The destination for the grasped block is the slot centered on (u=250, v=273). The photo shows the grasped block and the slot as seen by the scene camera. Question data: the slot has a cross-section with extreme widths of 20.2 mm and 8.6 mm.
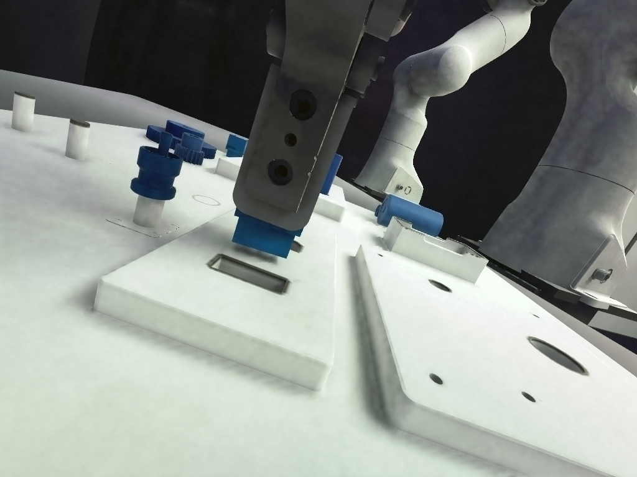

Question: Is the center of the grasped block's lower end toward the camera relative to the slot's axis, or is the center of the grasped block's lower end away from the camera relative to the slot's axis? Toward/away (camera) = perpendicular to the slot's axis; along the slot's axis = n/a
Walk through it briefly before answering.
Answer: Lower end at (260, 247), slot at (250, 273)
Gap along the axis ≈ 3.1 mm
Pushed straight in, it lands at (257, 255)
Its miss has a component of 19.1 px away from the camera
Scale that way ≈ 1.36 px/mm
Offset = 19.1 / 1.36 = 14.0 mm
=> away

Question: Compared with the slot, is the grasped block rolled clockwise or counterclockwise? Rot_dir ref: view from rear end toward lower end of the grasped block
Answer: counterclockwise

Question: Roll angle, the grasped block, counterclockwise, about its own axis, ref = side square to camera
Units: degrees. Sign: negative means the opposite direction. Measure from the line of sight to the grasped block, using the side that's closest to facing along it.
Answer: 2

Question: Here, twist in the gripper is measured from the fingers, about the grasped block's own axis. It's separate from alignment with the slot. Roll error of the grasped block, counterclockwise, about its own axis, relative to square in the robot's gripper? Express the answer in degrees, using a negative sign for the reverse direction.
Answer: 8

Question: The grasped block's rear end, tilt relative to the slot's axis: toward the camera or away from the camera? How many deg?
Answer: 0°

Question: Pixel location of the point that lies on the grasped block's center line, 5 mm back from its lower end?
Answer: (265, 233)

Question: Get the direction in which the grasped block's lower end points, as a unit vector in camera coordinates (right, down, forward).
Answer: [-0.36, 0.89, 0.27]

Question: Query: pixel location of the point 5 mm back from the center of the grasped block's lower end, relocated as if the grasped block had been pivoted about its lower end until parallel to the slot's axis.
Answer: (265, 233)
